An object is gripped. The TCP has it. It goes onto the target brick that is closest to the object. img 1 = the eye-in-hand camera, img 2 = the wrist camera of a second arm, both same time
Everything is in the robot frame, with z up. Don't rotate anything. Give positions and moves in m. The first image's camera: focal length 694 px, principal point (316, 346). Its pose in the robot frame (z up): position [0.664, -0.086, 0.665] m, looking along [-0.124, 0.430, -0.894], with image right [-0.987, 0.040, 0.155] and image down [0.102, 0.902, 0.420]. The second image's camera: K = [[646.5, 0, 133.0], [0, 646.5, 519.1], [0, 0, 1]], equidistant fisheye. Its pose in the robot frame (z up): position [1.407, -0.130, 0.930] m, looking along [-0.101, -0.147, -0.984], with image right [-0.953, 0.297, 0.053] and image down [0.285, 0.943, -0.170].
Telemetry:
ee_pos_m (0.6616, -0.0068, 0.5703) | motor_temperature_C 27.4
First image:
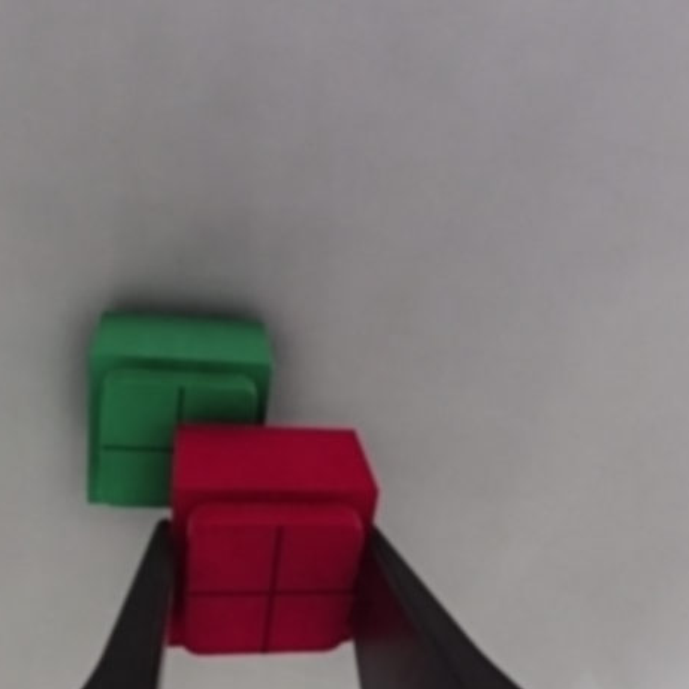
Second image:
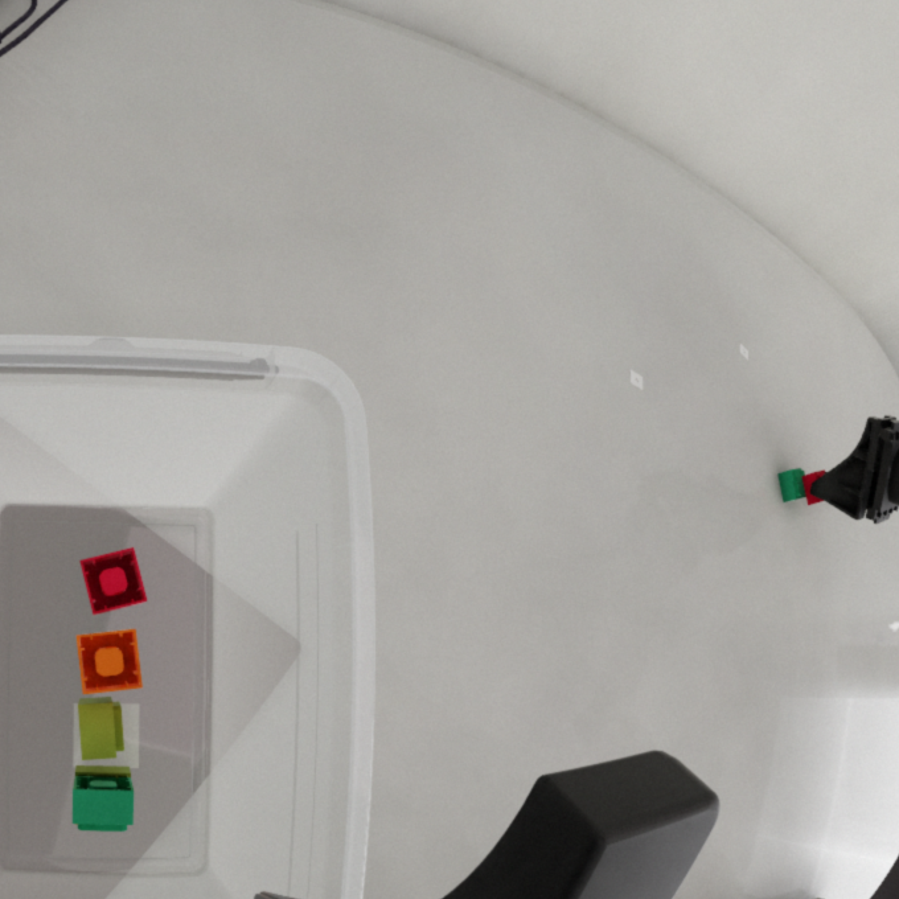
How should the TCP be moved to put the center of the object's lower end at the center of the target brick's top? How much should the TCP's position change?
(0.0138, -0.0121, -0.0015)
